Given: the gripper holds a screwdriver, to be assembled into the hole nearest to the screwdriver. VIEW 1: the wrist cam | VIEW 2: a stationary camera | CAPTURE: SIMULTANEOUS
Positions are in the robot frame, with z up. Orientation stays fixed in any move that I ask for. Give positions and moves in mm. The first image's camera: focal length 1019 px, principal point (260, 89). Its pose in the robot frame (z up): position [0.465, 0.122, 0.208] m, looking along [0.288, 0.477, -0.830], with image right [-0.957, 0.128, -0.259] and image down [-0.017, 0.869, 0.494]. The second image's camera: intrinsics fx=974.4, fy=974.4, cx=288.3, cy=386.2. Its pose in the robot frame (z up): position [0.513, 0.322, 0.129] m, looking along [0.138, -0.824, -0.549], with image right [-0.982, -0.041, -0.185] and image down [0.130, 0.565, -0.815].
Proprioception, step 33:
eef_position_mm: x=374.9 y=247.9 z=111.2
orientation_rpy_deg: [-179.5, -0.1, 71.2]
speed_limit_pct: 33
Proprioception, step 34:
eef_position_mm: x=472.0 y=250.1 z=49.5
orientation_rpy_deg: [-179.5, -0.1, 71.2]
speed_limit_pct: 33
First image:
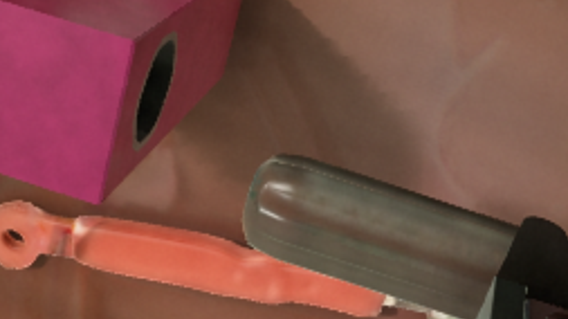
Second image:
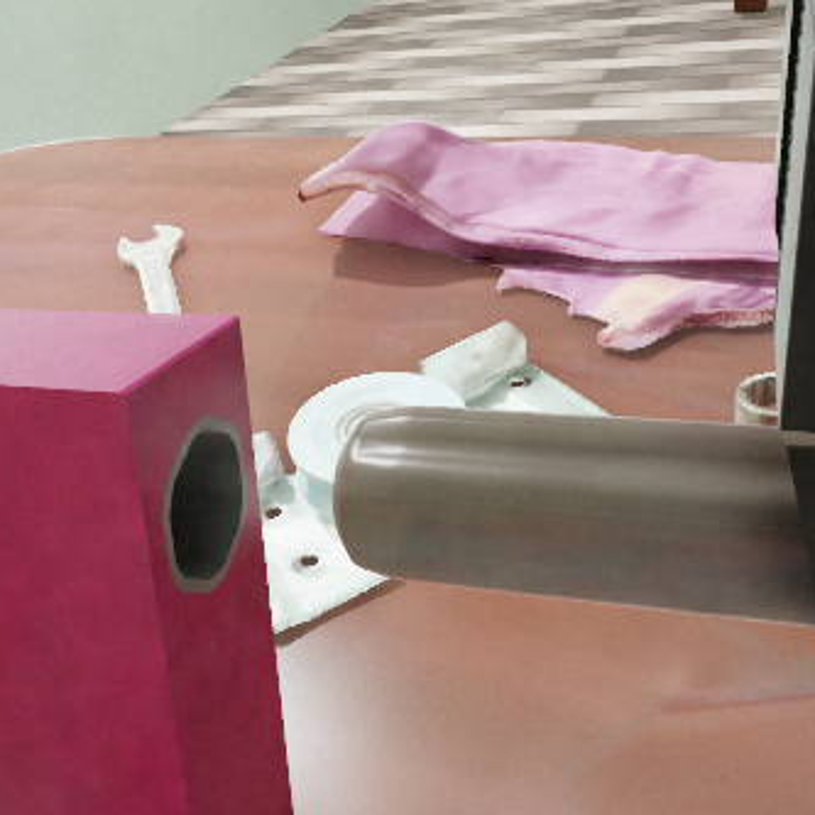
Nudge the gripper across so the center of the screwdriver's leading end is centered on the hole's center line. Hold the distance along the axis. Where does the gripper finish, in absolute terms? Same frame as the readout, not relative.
x=469.6 y=242.8 z=36.7
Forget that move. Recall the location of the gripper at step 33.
x=374.9 y=247.9 z=111.2
